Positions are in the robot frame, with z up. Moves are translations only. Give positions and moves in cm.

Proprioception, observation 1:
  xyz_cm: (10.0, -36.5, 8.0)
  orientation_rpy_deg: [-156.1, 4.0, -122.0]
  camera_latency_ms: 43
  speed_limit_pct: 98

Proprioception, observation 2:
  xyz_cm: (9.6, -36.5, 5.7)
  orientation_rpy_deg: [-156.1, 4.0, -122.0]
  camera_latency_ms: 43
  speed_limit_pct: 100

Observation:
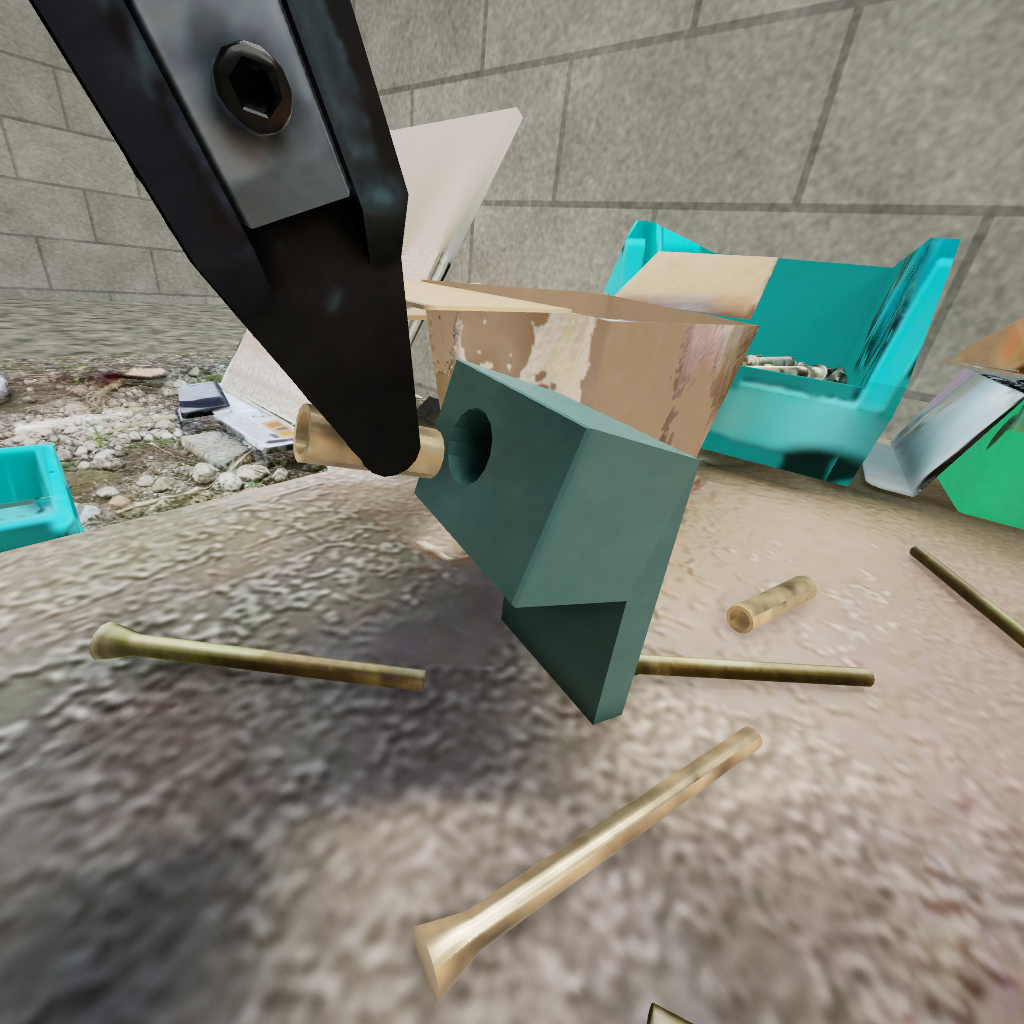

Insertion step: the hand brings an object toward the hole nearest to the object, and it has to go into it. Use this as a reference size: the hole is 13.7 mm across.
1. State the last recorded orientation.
[-156.1, 4.0, -122.0]
